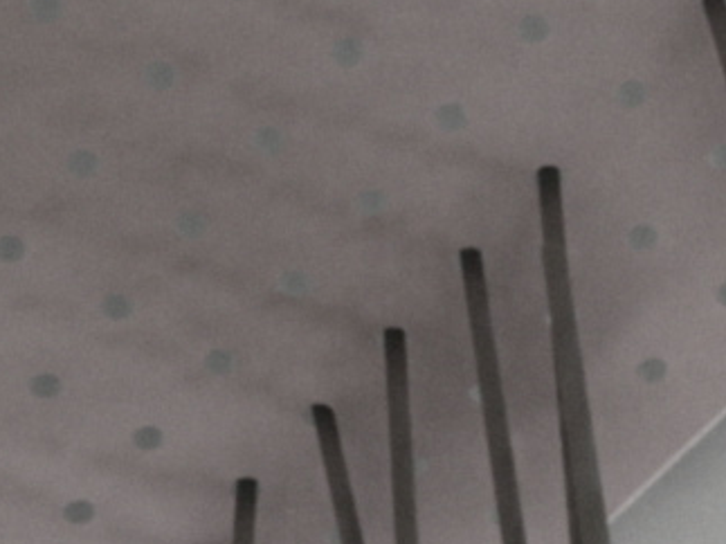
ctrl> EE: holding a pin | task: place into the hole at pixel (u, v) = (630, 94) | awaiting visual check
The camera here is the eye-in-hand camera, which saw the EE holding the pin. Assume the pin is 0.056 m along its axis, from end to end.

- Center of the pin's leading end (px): (552, 243)
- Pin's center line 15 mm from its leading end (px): (575, 399)
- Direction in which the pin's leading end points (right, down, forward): [-0.15, -0.65, 0.75]
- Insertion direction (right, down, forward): [-0.14, -0.59, 0.79]

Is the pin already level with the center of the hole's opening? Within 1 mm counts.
No
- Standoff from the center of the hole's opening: 18.5 mm
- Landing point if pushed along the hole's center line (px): (530, 91)
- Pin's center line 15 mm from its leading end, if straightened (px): (572, 387)

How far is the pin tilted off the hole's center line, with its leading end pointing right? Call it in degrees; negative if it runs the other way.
0

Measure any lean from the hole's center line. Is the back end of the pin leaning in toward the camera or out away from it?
away

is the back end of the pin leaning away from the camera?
yes

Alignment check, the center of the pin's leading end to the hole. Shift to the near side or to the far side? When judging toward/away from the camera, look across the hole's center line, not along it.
Far side

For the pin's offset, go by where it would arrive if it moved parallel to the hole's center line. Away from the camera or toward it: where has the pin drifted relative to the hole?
Toward it
